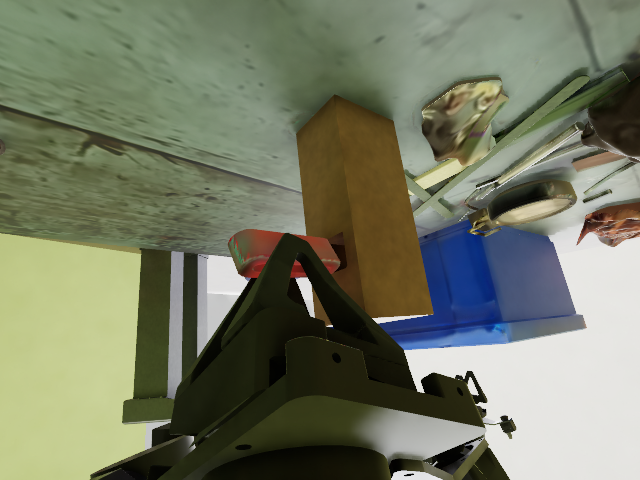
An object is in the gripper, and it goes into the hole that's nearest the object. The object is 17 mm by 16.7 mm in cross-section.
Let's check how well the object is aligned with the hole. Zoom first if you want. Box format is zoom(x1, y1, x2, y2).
zoom(220, 160, 380, 320)
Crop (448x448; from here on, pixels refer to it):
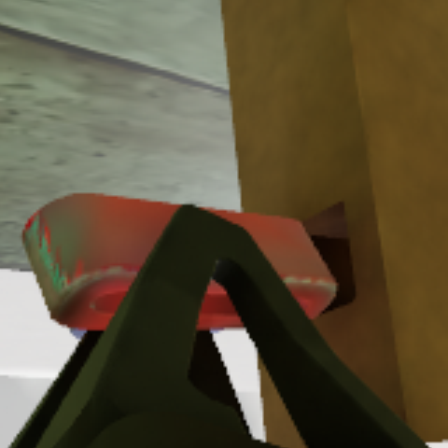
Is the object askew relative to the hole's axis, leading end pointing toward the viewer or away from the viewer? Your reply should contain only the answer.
Away
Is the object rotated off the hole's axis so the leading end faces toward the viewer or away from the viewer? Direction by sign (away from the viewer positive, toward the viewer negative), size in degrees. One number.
9
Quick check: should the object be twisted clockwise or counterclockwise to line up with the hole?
clockwise
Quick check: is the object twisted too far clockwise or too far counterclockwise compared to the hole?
counterclockwise
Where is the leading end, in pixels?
(311, 277)
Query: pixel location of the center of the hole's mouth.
(317, 264)
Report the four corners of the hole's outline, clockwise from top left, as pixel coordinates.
(281, 231), (343, 200), (357, 300), (292, 325)
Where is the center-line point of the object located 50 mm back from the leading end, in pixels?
(120, 265)
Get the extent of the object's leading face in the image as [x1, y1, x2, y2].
[281, 232, 343, 322]
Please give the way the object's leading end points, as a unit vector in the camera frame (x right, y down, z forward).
[0.70, 0.08, 0.71]
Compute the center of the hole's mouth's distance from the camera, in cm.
20.0 cm
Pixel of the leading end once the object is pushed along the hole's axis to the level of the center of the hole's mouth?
(316, 277)
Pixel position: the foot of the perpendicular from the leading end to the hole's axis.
(312, 263)
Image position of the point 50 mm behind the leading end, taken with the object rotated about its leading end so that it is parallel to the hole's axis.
(96, 260)
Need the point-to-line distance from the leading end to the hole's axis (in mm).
3 mm
